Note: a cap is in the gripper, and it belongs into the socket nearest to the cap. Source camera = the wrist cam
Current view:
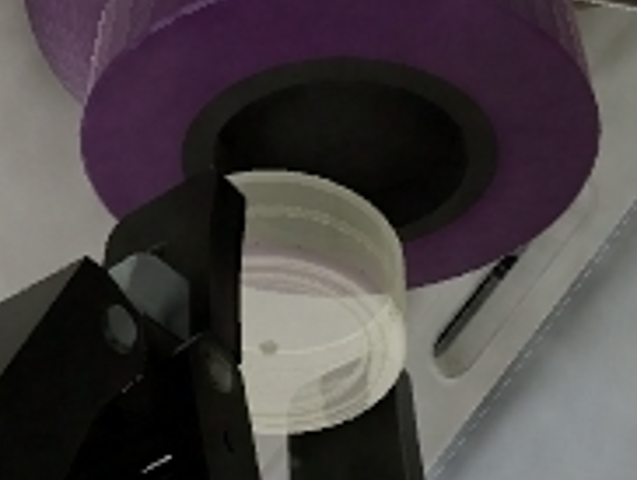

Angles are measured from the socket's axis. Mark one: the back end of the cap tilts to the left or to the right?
left

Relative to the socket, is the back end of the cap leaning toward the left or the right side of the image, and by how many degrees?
Toward the left side, 2 degrees

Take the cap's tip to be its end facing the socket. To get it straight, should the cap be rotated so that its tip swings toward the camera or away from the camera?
Toward the camera

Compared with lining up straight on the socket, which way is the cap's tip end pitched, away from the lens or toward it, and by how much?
Away from the lens, 12°

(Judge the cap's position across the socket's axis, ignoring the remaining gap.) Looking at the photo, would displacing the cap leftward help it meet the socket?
No

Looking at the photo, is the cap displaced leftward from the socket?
Yes
